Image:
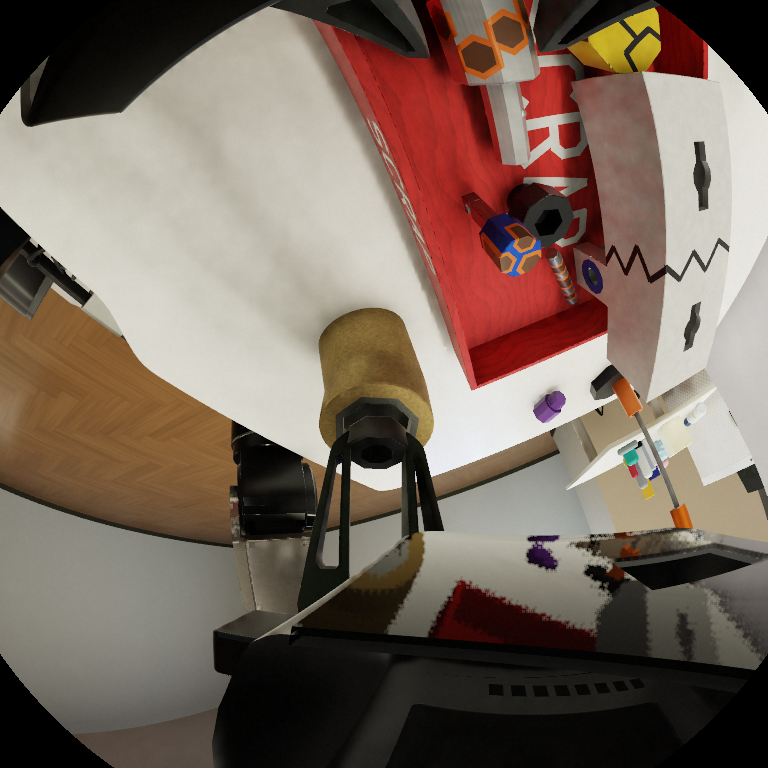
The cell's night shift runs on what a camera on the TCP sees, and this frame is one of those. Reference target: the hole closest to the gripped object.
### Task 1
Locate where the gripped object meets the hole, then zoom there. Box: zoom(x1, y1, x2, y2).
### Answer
zoom(320, 350, 440, 470)
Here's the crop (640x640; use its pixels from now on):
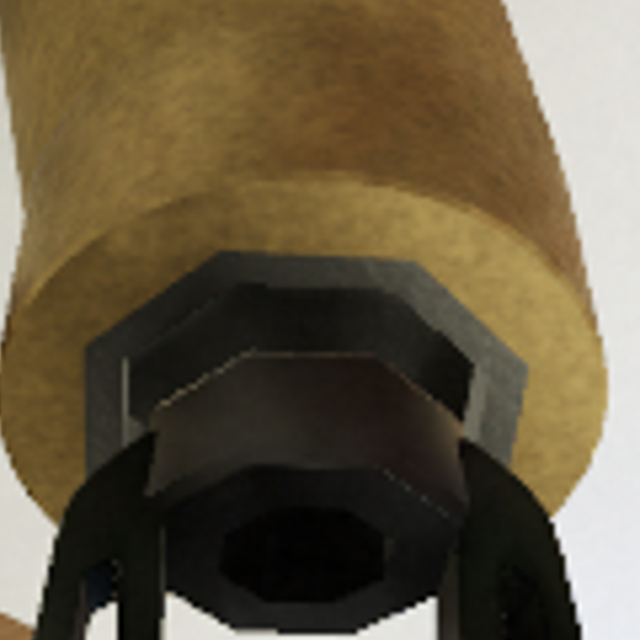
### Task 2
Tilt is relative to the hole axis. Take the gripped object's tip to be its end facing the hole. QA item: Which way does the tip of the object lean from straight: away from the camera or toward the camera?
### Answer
The tip leans 7° toward the camera.
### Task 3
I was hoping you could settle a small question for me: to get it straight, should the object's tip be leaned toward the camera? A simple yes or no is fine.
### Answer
No
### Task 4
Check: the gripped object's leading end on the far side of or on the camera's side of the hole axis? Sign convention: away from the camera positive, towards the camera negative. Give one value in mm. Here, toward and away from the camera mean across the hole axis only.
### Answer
-2.0
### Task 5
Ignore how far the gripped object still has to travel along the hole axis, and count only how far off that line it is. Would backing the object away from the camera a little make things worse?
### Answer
No
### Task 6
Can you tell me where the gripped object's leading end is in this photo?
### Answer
[302, 445]
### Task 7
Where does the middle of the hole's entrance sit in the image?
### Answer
[301, 424]
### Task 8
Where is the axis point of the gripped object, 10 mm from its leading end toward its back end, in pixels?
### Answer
[304, 546]
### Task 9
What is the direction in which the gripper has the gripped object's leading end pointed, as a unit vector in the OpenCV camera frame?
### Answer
[-0.03, -0.68, 0.73]
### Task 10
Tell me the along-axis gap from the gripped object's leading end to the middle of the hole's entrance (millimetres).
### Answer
4.4 mm
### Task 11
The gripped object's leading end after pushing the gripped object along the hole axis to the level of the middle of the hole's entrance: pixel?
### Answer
[302, 407]
